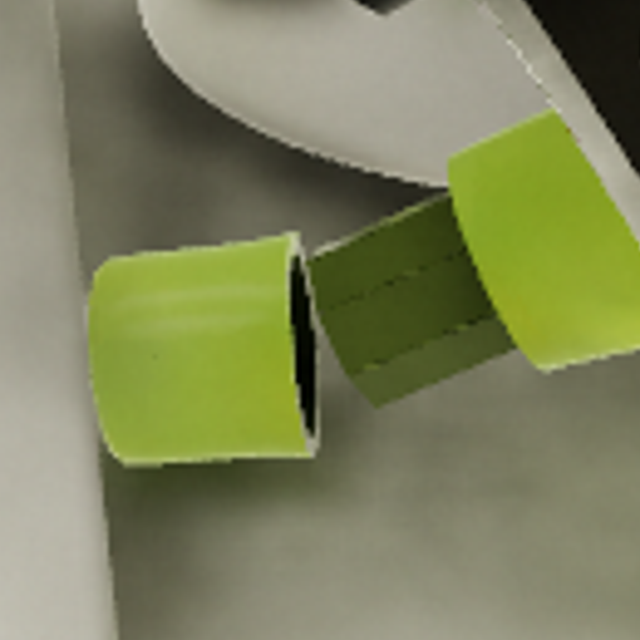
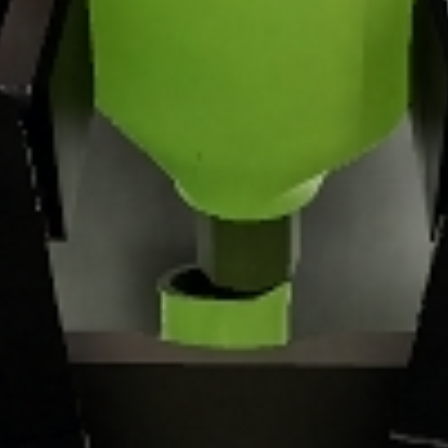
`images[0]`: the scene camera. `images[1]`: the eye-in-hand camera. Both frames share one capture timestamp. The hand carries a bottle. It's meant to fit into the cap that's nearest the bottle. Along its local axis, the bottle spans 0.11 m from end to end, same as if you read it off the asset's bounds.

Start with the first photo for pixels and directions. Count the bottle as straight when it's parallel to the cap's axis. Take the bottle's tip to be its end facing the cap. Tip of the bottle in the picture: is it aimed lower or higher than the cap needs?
lower

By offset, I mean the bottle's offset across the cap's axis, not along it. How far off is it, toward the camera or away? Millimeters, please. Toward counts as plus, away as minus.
+4.7 mm

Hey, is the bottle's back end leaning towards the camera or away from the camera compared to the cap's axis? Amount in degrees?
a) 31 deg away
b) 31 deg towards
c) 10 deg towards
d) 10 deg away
c

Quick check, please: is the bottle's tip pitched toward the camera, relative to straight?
No

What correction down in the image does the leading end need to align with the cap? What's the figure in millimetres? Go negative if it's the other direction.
1.1
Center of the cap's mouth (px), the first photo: (303, 345)
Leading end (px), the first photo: (347, 328)
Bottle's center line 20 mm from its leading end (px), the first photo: (564, 233)
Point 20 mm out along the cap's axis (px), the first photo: (537, 324)
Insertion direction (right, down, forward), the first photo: [-0.98, 0.09, 0.16]
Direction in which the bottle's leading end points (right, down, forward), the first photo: [-0.87, 0.39, 0.31]
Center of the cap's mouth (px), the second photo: (224, 281)
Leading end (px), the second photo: (248, 260)
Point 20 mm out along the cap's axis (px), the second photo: (223, 148)
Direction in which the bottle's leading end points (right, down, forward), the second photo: [0.04, 0.82, 0.57]
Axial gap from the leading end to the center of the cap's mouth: 4.3 mm
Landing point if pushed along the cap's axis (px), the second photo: (248, 288)
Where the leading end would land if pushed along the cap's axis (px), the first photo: (296, 332)
